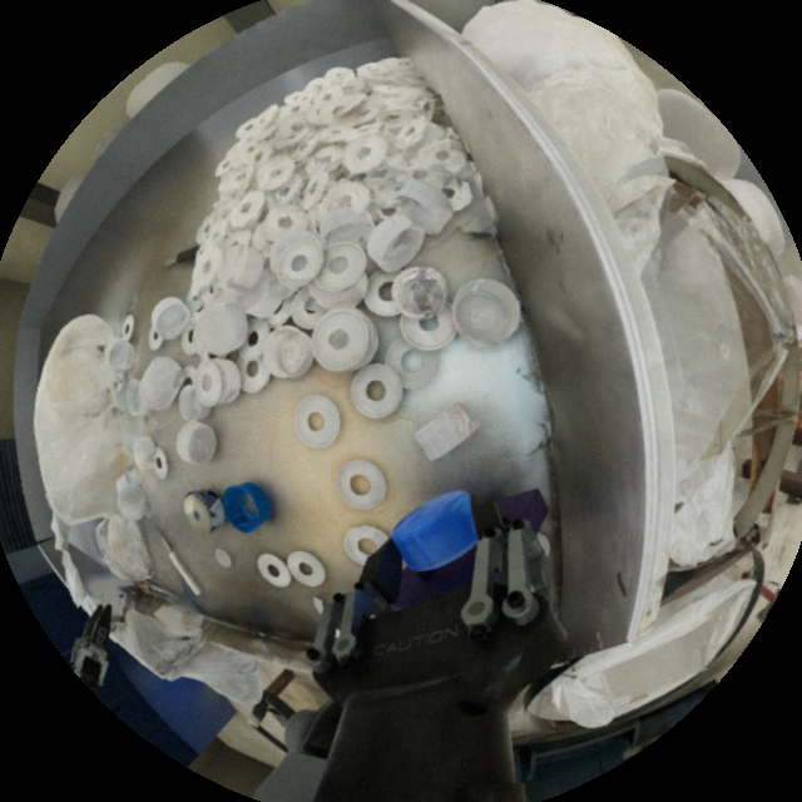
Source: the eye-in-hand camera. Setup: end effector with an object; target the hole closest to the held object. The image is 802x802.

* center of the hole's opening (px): (452, 554)
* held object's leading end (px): (446, 543)
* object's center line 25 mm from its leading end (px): (427, 512)
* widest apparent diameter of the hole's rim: 83 px
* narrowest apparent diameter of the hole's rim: 34 px
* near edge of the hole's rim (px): (463, 570)
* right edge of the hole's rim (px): (487, 532)
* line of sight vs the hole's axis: 65°
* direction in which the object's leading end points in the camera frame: [0.50, 0.86, -0.11]
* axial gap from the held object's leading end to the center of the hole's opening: 18.7 mm
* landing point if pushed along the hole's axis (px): (460, 563)
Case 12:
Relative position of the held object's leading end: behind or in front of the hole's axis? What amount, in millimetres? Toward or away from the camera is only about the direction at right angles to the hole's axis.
in front, 19.2 mm
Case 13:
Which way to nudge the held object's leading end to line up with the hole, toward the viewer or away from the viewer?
away
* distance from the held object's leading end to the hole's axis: 19.2 mm
